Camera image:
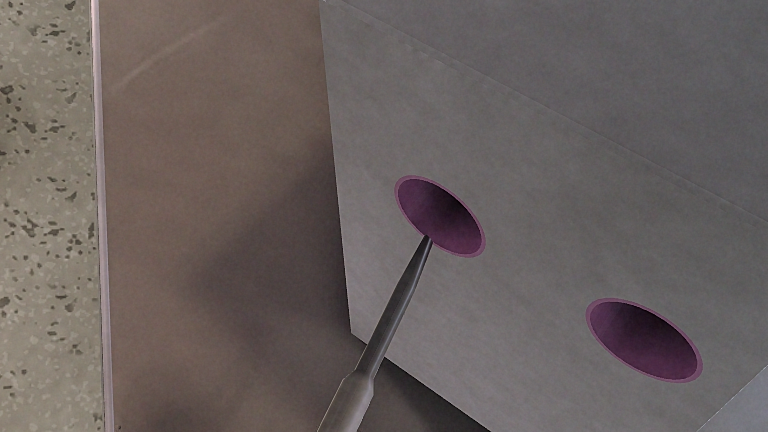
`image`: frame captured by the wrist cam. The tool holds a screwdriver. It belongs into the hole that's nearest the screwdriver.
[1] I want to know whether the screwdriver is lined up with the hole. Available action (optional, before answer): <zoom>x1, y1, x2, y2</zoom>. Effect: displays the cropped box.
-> <zoom>140, 42, 530, 432</zoom>
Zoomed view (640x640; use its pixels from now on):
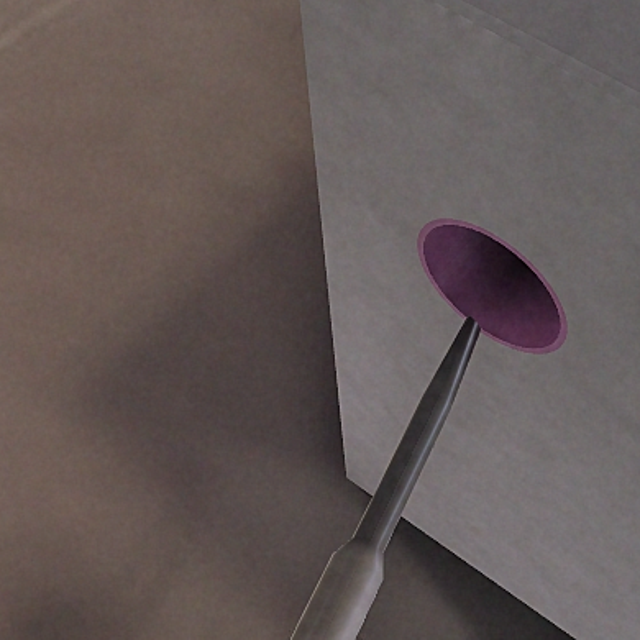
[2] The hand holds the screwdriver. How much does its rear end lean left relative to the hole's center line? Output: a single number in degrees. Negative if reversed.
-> -13
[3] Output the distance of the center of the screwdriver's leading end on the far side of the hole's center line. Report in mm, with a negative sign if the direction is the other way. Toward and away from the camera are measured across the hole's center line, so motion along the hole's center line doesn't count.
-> 1.5
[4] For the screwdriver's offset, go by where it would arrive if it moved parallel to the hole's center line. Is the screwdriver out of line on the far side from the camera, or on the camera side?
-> On the far side from the camera, 1.5 mm.
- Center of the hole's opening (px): (490, 288)
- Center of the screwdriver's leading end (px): (474, 322)
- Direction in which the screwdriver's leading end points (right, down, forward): [0.41, -0.78, 0.47]
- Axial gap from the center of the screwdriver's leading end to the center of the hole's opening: 2.1 mm
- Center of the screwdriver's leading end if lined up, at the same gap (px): (472, 308)
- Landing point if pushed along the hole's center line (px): (491, 302)
